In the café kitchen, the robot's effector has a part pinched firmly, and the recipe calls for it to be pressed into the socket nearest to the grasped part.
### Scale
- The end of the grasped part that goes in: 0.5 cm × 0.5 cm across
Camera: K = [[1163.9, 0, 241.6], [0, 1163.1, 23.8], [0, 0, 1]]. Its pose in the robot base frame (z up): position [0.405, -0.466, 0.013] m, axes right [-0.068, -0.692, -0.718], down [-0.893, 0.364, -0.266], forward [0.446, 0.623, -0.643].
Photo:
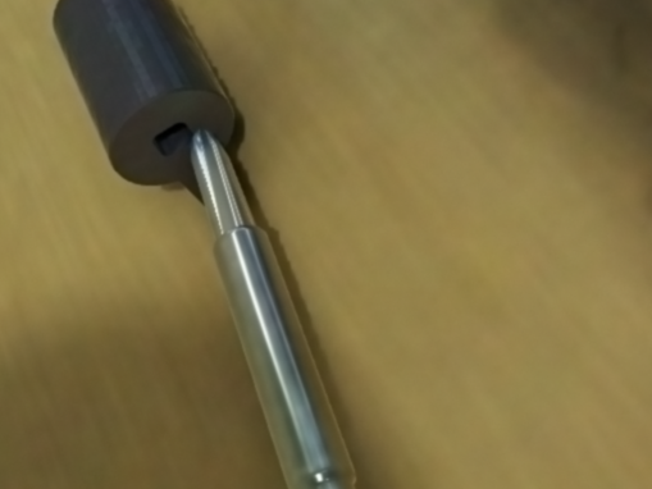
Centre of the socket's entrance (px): (173, 139)
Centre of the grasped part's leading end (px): (200, 129)
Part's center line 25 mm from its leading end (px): (246, 263)
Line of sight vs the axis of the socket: 50.3°
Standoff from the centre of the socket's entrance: 2.6 mm
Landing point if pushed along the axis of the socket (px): (193, 117)
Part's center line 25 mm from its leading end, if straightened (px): (266, 258)
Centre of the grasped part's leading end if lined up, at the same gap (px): (179, 151)
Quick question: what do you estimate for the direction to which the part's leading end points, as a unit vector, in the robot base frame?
[0.91, 0.40, -0.09]
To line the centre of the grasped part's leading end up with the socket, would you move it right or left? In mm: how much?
4.2 mm left
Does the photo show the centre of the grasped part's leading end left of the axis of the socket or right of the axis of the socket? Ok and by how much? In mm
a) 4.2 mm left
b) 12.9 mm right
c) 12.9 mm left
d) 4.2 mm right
d
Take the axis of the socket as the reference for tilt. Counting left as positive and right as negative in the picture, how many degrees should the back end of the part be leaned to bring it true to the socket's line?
-6.3°
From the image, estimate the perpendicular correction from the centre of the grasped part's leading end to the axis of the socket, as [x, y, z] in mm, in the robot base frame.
[-2.2, 4.2, 0.4]
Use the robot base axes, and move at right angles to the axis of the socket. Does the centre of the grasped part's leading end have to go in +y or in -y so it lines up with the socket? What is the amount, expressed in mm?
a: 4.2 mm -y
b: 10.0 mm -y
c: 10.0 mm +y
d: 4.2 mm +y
d
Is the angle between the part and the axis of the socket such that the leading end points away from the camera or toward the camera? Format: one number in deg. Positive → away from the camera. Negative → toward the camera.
+2.1
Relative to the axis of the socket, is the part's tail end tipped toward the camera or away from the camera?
Toward
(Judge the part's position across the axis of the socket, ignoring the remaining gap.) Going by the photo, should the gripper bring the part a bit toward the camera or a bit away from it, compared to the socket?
A bit away from the camera, 2.4 mm.
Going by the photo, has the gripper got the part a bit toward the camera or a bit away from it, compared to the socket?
A bit toward the camera, 2.4 mm.
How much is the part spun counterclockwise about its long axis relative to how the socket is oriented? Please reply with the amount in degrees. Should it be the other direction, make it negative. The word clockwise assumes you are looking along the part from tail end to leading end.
+4.1
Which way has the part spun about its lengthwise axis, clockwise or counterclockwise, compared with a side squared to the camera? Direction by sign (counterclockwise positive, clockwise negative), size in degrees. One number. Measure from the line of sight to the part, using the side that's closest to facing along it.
+14.2
